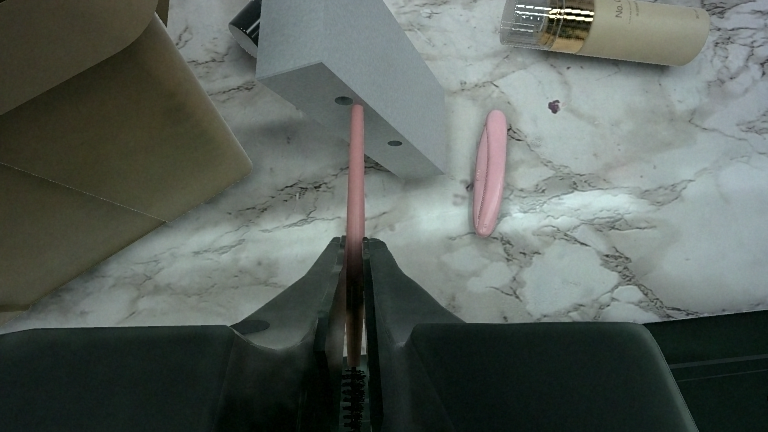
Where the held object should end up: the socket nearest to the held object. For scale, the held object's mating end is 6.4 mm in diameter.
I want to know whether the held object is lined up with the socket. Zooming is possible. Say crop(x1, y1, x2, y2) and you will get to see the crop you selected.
crop(320, 80, 420, 180)
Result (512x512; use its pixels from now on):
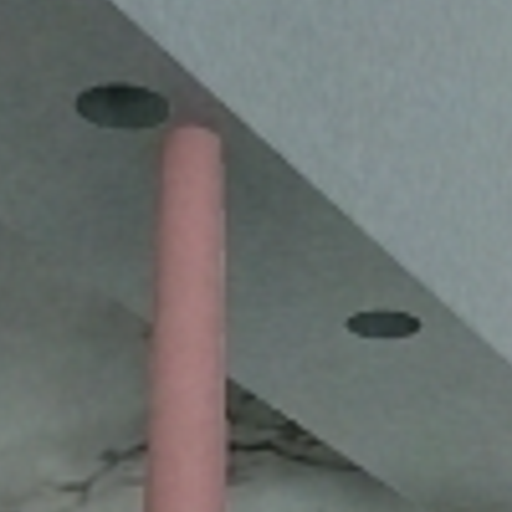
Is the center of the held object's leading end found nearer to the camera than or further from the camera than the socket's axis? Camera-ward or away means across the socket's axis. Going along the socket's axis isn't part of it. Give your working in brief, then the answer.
Leading end at (190, 135), socket at (123, 107)
Gap along the axis ≈ 1.1 mm
Pushed straight in, it lands at (191, 122)
Its miss has a component of 11.3 px further from the camera
Scale that way ≈ 6.26 px/mm
Offset = 11.3 / 6.26 = 1.8 mm
So: further
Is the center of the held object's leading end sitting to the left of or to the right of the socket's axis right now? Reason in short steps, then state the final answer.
Leading end at (190, 135), socket at (123, 107)
Gap along the axis ≈ 1.1 mm
Pushed straight in, it lands at (191, 122)
Its miss has a component of 68.6 px to the right
Scale that way ≈ 13.36 px/mm
Offset = 68.6 / 13.36 = 5.1 mm
So: right
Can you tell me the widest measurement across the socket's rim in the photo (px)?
97
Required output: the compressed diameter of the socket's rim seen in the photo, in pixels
46
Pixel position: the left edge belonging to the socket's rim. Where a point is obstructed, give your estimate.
(74, 104)
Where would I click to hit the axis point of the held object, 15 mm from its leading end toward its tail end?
(188, 321)
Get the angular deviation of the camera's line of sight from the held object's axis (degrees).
63
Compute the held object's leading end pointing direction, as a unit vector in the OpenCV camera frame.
[0.00, -0.97, 0.22]
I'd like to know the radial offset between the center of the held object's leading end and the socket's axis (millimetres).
5.4
